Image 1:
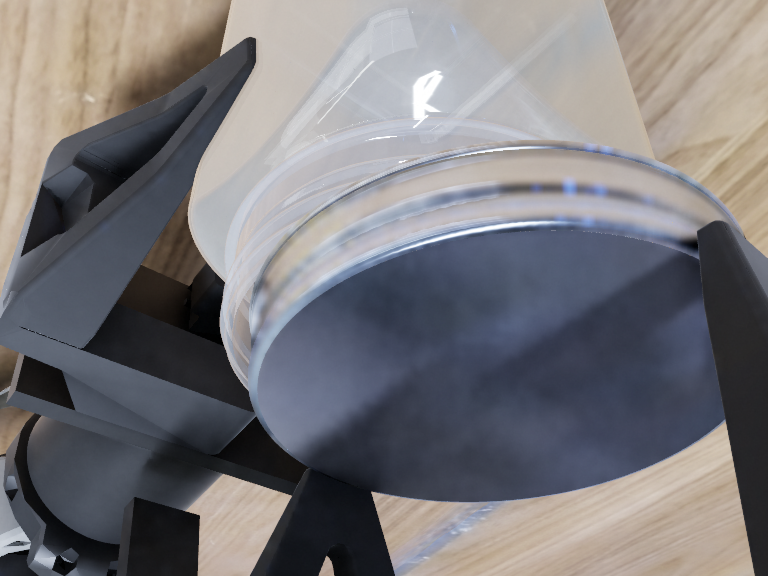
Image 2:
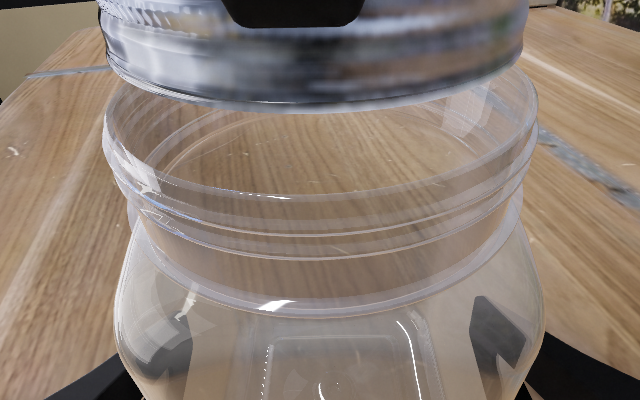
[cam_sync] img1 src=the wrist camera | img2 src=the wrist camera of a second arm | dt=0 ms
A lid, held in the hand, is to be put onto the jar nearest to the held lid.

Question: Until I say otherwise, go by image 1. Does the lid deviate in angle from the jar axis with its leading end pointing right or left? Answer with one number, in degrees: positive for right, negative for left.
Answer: -1

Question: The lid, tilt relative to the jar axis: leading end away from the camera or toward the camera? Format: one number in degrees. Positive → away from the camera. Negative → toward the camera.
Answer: -1

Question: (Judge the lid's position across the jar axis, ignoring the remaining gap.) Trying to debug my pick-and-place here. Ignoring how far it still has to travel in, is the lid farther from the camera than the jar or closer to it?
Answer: Closer

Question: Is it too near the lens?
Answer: Yes
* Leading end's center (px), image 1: [495, 323]
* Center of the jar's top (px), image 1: [428, 353]
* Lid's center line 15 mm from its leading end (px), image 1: [505, 396]
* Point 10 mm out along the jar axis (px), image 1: [430, 397]
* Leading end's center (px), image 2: [314, 31]
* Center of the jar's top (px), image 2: [317, 76]
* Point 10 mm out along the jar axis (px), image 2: [314, 21]
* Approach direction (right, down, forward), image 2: [0.05, 0.79, 0.61]
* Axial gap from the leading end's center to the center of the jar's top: 4 mm
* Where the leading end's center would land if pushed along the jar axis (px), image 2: [315, 47]
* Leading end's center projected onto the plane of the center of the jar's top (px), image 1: [493, 307]

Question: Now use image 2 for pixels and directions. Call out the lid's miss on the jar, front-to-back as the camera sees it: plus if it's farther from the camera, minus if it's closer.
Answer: +18 mm

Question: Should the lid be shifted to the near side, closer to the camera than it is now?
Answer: Yes

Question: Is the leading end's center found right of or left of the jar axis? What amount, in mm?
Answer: 0 mm

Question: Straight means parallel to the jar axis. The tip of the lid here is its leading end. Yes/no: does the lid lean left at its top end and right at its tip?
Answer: no

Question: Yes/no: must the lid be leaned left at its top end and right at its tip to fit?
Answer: yes
